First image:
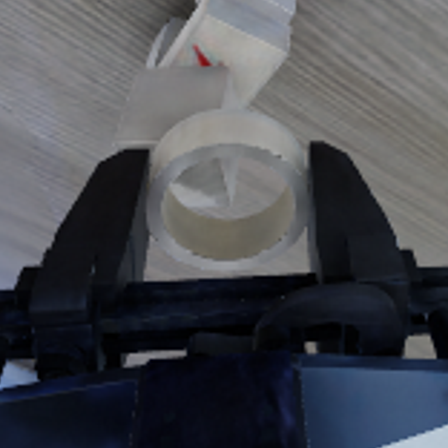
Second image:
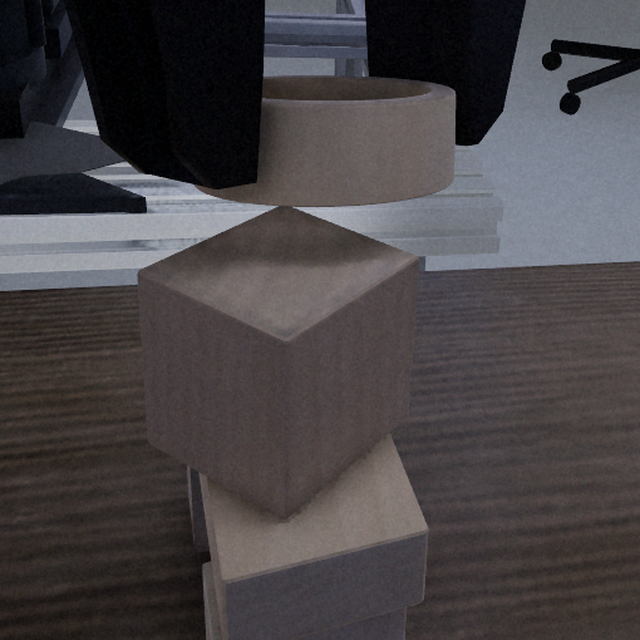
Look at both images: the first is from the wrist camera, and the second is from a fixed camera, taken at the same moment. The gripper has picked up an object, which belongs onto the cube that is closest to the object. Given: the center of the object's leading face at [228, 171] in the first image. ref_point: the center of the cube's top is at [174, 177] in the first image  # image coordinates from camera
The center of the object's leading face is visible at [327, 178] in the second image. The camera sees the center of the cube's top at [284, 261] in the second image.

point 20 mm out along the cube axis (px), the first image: [159, 237]

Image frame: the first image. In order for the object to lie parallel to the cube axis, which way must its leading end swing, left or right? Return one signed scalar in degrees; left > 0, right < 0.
-5

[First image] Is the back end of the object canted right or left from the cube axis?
right

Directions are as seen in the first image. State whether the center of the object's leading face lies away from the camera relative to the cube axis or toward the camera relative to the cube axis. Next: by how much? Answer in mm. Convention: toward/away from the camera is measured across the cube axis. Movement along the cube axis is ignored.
12.7 mm toward

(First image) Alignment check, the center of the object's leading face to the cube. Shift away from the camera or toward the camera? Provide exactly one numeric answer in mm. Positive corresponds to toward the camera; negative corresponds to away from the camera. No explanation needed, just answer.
-12.7
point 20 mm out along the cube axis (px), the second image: [285, 138]
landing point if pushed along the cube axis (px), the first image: [231, 157]
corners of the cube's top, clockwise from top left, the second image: [134, 267], [284, 199], [422, 256], [284, 342]
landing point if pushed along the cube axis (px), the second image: [327, 206]
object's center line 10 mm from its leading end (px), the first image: [228, 196]

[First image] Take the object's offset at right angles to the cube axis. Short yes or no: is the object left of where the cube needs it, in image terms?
No

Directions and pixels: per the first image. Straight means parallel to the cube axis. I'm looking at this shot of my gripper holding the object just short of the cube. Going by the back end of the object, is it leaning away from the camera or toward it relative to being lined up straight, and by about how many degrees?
Toward the camera, 12°
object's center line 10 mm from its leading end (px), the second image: [327, 118]
